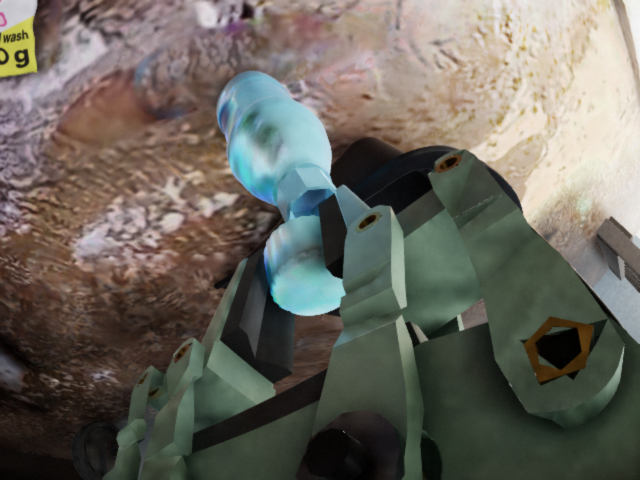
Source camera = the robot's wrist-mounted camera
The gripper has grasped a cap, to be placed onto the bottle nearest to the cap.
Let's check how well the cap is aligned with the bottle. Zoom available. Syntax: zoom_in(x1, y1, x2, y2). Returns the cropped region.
zoom_in(170, 130, 370, 330)
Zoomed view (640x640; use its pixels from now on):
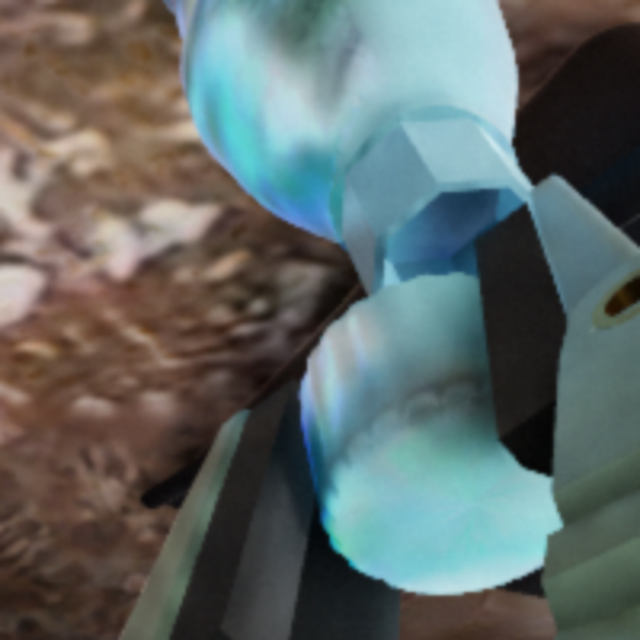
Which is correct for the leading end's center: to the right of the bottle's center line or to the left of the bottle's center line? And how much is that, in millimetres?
Left, 10.4 mm
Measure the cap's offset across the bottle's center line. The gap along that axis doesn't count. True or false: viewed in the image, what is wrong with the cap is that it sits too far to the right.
False
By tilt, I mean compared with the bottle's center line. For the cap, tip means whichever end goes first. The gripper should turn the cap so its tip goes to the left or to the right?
So the tip goes to the left.
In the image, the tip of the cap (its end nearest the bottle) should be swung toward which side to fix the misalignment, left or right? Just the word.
left
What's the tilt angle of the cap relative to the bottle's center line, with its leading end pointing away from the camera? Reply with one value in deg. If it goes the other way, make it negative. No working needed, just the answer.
6.6
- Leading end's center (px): (434, 385)
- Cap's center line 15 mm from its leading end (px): (462, 473)
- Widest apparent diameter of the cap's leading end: 271 px
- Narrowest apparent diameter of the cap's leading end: 207 px
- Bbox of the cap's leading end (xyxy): [298, 270, 565, 484]
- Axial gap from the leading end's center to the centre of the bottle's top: 18.5 mm
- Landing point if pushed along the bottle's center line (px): (390, 292)
